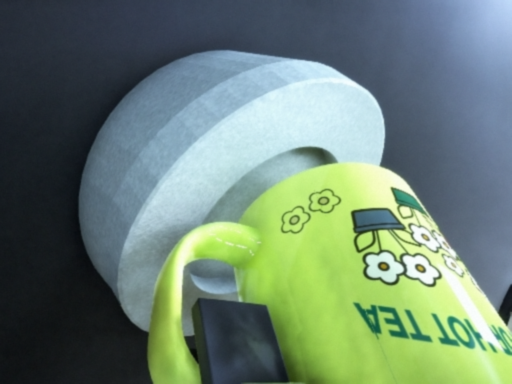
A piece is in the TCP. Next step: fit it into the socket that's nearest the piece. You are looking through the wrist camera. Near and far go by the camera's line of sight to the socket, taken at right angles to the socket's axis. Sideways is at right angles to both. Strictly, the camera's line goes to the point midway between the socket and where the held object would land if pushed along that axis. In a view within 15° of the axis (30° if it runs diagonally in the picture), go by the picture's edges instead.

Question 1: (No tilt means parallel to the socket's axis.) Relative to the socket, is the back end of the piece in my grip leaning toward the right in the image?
No

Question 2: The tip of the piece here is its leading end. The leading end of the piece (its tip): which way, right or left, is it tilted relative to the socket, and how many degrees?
Right, 19.8°

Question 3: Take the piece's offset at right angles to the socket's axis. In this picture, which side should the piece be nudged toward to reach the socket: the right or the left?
It should be nudged toward the left.

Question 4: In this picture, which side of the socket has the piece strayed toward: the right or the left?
It has strayed toward the right.

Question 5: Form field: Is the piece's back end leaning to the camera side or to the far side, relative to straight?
The back end leans 16.1° to the camera side.

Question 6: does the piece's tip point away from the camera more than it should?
yes

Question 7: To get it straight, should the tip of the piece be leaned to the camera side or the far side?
Lean it 16.1° to the camera side.
